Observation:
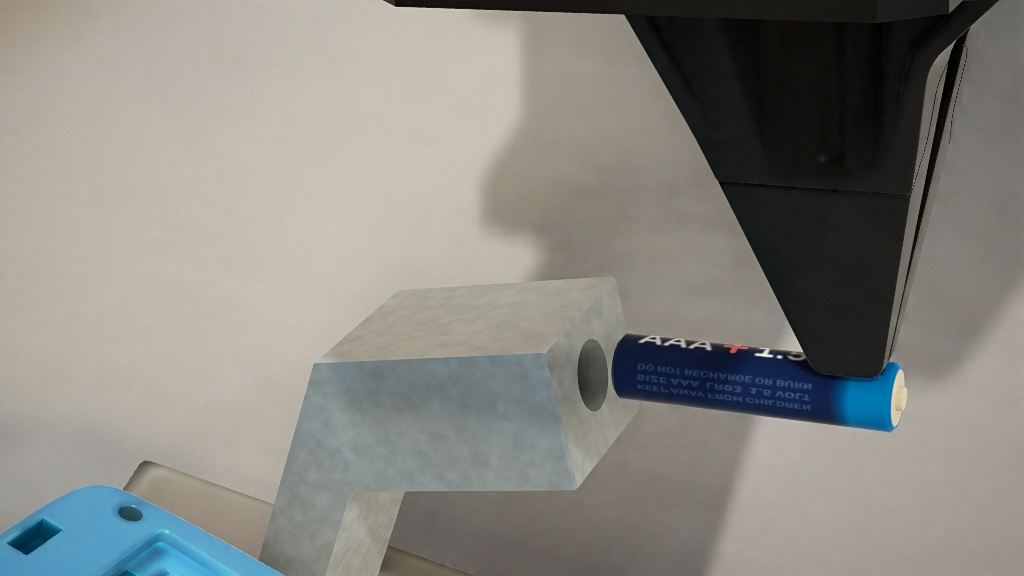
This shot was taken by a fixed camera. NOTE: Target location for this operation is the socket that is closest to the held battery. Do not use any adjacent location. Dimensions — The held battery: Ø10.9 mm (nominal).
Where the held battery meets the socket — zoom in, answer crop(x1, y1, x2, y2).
crop(460, 140, 820, 500)
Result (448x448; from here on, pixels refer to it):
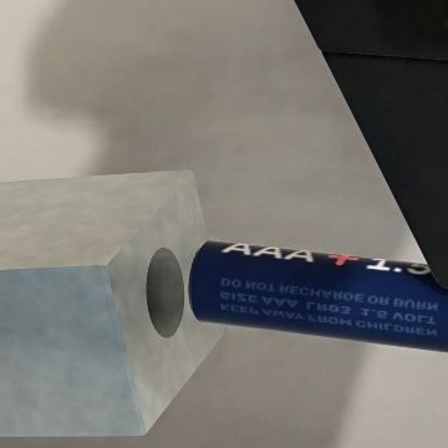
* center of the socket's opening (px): (165, 292)
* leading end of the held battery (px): (201, 280)
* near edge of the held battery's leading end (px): (186, 281)
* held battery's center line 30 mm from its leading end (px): (422, 306)
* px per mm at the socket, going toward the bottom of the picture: 7.5
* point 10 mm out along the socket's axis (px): (234, 290)
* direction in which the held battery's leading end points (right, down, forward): [-0.91, -0.09, 0.41]
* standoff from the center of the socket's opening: 5.6 mm
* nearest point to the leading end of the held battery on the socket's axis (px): (204, 291)
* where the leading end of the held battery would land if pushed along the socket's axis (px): (162, 282)
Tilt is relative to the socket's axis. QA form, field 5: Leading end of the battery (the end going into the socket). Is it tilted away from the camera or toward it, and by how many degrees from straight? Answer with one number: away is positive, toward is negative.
-4°
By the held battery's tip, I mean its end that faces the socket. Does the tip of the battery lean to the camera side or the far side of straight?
It leans to the camera side, by 4°.
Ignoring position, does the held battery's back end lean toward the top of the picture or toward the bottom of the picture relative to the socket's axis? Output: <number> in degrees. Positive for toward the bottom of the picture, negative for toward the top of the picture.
+8
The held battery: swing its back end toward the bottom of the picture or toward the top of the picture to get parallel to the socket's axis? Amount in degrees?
up, 8°
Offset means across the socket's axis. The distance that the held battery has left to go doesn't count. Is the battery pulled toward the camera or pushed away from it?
pulled
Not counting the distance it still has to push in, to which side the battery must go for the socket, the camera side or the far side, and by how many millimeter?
To the far side, 0.7 mm.
